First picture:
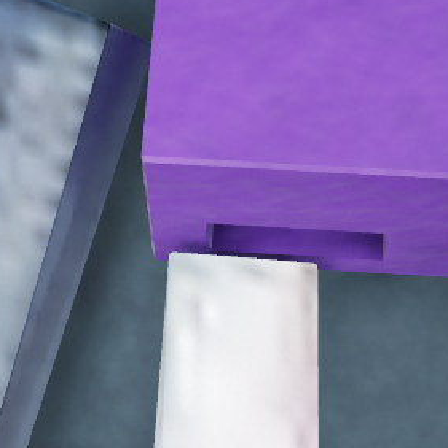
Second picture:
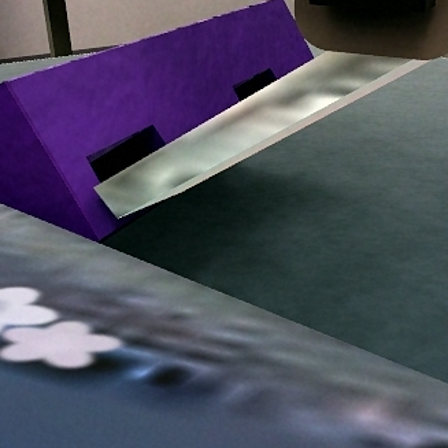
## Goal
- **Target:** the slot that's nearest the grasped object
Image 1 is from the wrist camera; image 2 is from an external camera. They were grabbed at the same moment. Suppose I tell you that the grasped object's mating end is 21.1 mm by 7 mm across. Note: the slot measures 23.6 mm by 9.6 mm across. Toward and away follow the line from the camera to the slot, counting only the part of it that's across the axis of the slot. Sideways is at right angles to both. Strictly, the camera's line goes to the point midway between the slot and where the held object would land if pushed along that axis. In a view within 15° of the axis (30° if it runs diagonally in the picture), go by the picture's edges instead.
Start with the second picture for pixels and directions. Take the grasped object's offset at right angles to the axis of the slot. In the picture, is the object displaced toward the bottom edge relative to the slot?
Yes
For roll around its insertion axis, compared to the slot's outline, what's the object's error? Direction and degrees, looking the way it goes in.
Clockwise 7.1°
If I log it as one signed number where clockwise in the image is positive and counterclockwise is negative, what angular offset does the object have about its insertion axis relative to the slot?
7.1°
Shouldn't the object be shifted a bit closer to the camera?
No
